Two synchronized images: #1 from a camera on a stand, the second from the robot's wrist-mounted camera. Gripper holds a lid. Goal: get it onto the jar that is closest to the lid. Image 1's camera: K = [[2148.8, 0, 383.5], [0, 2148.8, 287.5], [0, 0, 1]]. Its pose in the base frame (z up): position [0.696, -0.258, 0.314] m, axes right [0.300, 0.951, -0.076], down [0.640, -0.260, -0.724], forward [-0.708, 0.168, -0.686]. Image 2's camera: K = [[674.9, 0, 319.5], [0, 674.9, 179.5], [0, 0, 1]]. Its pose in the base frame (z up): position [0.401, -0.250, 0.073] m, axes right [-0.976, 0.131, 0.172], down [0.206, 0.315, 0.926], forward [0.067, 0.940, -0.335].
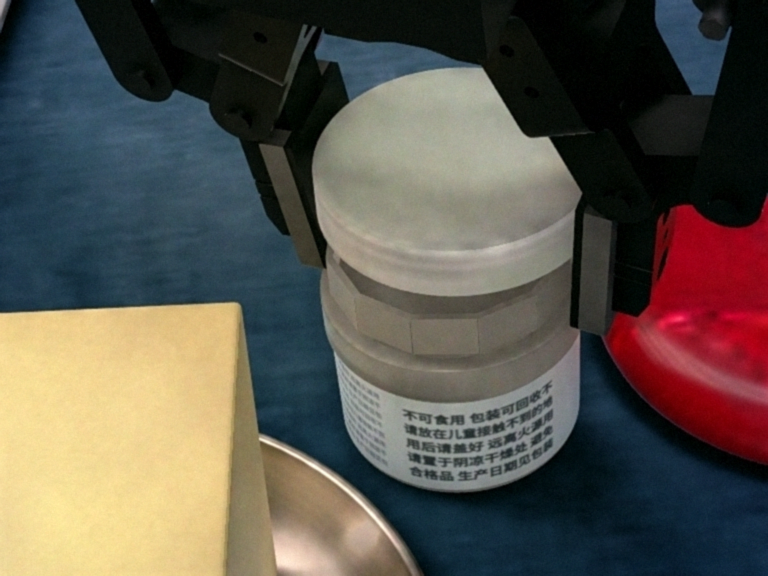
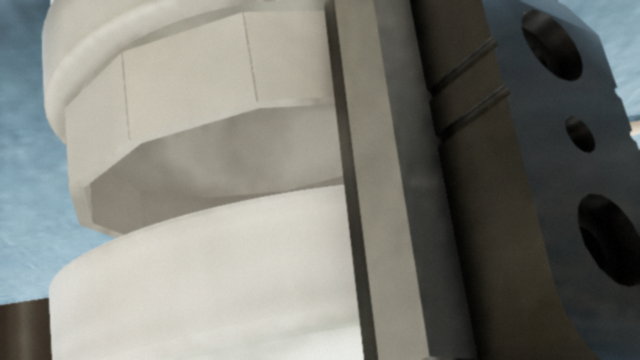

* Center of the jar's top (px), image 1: (448, 234)
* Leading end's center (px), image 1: (459, 199)
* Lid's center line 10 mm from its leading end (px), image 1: (457, 157)
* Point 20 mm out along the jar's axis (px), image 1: (442, 151)
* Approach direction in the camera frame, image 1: [0.08, 0.72, 0.69]
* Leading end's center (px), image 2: (293, 262)
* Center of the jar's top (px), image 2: (279, 191)
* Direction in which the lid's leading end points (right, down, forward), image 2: [-0.18, -0.93, 0.32]
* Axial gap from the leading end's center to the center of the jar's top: 8 mm
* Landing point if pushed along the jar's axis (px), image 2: (282, 197)
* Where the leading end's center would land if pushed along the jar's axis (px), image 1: (461, 231)

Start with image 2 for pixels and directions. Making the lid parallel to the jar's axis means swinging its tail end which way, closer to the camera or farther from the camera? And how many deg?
Closer, 1 deg

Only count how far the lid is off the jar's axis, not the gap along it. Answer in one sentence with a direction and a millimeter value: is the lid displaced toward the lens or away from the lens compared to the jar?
It is displaced 2 mm away from the lens.

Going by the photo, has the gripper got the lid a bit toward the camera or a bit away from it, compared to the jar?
A bit away from the camera, 2 mm.
